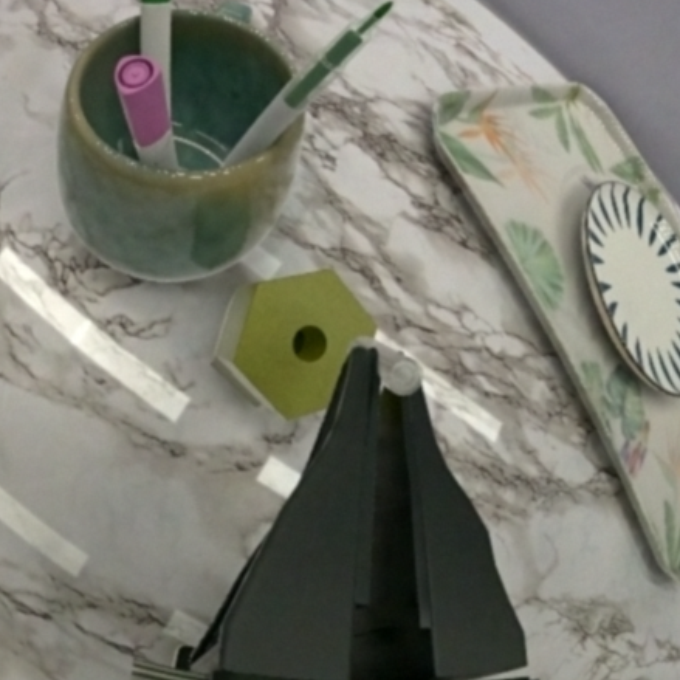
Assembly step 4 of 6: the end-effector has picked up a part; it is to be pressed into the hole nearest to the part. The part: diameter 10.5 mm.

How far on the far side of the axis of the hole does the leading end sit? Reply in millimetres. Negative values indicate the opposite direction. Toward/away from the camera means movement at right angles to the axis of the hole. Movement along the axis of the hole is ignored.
4.9

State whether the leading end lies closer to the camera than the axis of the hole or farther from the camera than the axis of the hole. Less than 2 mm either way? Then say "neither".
Farther

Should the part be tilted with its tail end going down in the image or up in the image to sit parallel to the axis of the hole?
Up

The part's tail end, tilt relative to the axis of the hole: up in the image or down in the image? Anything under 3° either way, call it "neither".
Down

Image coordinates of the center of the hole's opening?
(309, 343)

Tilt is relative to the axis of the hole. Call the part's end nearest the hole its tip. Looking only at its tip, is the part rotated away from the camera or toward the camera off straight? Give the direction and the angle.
Away from the camera, 13.3°

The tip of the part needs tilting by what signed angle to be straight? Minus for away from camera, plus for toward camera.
+13.3°

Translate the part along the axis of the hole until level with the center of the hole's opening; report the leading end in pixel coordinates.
(321, 346)

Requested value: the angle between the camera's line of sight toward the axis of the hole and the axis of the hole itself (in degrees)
21.5

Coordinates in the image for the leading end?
(363, 352)
